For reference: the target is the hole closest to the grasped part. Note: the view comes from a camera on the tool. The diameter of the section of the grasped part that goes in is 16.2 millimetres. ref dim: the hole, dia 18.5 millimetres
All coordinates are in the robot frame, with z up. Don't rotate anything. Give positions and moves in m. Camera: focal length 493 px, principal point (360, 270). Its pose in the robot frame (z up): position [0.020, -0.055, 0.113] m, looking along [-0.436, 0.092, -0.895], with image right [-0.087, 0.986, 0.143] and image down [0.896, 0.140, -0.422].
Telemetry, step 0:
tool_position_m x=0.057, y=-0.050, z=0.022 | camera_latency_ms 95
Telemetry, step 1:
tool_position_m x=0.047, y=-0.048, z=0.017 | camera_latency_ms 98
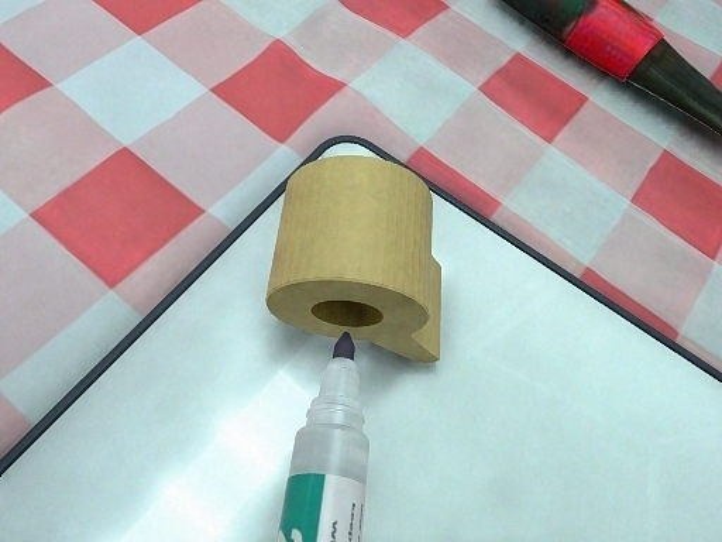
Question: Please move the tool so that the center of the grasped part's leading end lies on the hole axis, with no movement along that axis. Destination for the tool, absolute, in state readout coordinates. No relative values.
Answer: x=0.047, y=-0.048, z=0.017
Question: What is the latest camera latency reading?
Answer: 98 ms
